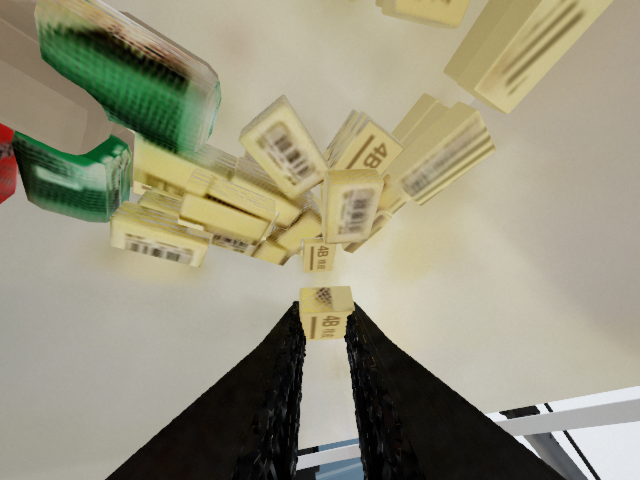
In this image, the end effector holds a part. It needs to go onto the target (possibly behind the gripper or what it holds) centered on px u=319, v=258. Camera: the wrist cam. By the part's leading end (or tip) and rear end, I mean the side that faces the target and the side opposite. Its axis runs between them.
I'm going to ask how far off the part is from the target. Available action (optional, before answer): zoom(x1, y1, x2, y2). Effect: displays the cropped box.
zoom(230, 200, 400, 370)
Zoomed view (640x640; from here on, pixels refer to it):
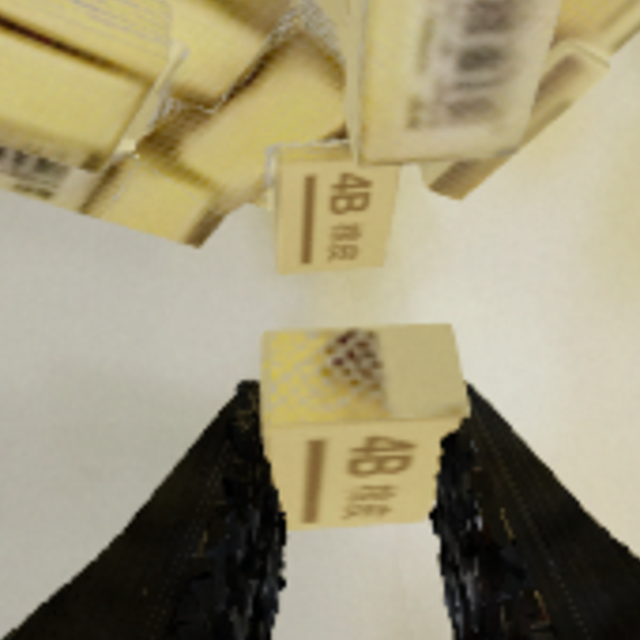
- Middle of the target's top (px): [336, 220]
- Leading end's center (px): [348, 390]
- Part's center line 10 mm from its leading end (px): [356, 472]
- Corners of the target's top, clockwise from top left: [275, 161], [406, 153], [386, 269], [275, 278]
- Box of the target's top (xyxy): [275, 153, 406, 278]
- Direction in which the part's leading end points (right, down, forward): [-0.08, -0.73, 0.68]
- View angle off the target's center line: 52°
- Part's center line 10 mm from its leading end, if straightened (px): [360, 472]
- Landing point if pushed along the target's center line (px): [319, 206]

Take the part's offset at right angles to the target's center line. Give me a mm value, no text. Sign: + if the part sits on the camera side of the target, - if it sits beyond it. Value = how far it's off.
4.1

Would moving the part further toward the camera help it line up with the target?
No

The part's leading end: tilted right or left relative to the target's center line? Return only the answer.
Right

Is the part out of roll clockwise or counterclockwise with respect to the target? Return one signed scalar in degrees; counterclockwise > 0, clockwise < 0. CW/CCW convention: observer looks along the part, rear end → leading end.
0

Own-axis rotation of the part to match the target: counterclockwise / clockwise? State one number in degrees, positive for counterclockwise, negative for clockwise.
0

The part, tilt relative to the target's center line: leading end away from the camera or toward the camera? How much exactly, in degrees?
0°

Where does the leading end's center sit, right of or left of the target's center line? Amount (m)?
Left, 0.0021 m

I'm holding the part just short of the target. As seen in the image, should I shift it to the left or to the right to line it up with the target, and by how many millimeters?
To the right, 2.1 mm

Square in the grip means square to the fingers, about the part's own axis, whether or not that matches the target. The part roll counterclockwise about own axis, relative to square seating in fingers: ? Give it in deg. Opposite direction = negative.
-5
